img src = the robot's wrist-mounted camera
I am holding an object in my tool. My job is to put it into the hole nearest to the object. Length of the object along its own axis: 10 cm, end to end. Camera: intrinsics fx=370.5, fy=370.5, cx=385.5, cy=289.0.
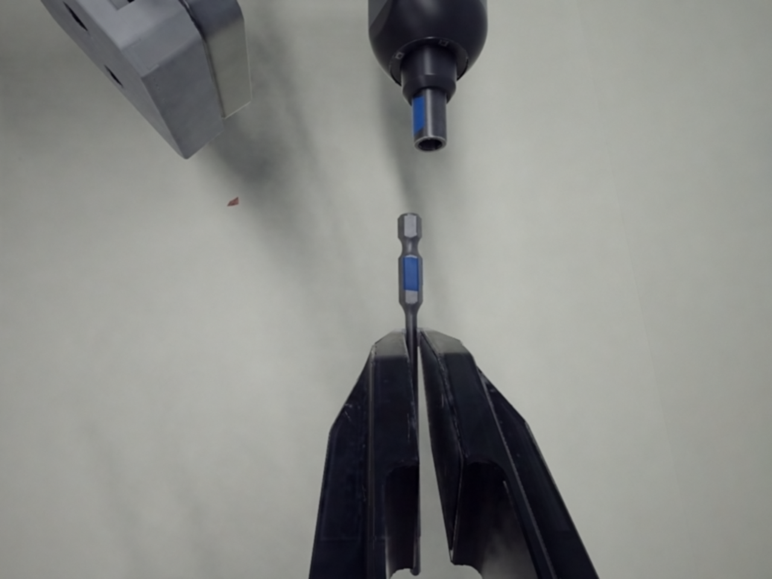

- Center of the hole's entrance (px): [430, 145]
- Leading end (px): [409, 214]
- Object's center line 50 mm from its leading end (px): [412, 388]
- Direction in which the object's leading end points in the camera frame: [-0.01, -1.00, 0.06]
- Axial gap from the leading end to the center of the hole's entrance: 21.7 mm
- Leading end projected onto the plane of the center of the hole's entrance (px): [408, 143]
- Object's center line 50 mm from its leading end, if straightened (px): [412, 389]
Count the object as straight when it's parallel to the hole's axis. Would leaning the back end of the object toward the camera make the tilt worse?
No
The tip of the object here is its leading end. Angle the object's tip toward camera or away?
away
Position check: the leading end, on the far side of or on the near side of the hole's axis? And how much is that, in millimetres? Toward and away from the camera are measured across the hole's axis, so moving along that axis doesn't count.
Near side, 1.7 mm
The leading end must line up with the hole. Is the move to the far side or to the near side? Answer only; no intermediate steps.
Far side
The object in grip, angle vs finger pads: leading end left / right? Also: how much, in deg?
Right, 1 deg
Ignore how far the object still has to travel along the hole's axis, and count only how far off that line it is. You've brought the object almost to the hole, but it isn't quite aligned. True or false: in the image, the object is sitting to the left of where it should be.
True
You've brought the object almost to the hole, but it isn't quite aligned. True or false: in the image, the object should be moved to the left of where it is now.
False
